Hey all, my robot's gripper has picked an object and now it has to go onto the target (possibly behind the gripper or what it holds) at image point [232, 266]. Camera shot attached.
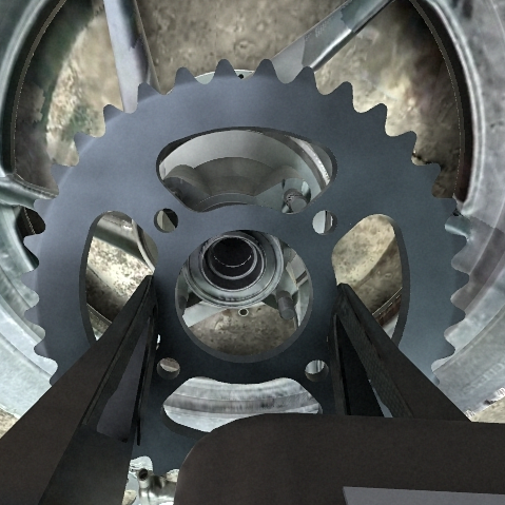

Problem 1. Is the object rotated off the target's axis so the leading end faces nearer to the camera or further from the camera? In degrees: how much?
15 degrees further

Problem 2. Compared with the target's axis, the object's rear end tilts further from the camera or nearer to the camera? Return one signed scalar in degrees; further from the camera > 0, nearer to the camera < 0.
-15

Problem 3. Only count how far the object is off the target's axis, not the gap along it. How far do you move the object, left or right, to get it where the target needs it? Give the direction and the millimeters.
5.1 mm left

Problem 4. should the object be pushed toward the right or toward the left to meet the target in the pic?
toward the left

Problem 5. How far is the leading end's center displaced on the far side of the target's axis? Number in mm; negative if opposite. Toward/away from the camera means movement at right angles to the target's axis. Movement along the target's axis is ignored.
-0.2

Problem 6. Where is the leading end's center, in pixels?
(243, 293)

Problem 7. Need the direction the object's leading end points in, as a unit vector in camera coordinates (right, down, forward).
[0.01, -0.13, 0.99]

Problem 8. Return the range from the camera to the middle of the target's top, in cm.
15.6 cm

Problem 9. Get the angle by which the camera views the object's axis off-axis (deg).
19

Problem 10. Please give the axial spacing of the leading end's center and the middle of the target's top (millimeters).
26.7

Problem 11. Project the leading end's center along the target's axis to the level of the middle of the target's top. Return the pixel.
(241, 265)

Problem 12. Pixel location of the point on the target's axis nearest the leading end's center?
(231, 294)
